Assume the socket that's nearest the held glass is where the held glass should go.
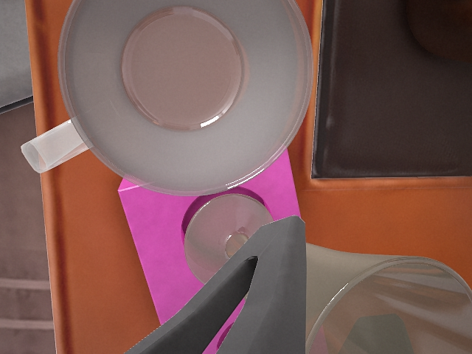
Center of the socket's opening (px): (228, 230)
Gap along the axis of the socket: 13.2 mm
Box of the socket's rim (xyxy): [181, 185, 274, 273]
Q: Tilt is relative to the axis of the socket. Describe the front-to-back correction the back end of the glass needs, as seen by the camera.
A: Leaning away from the camera
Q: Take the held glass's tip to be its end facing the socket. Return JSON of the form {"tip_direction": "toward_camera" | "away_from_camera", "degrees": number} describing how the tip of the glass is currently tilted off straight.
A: {"tip_direction": "away_from_camera", "degrees": 4}
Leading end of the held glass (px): (231, 241)
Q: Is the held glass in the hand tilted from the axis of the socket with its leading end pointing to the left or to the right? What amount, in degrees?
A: 15° left
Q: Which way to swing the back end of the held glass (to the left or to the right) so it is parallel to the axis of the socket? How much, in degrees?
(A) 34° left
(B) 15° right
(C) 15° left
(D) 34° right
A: C
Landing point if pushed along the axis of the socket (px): (227, 230)
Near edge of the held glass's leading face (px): (215, 196)
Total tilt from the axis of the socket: 16°
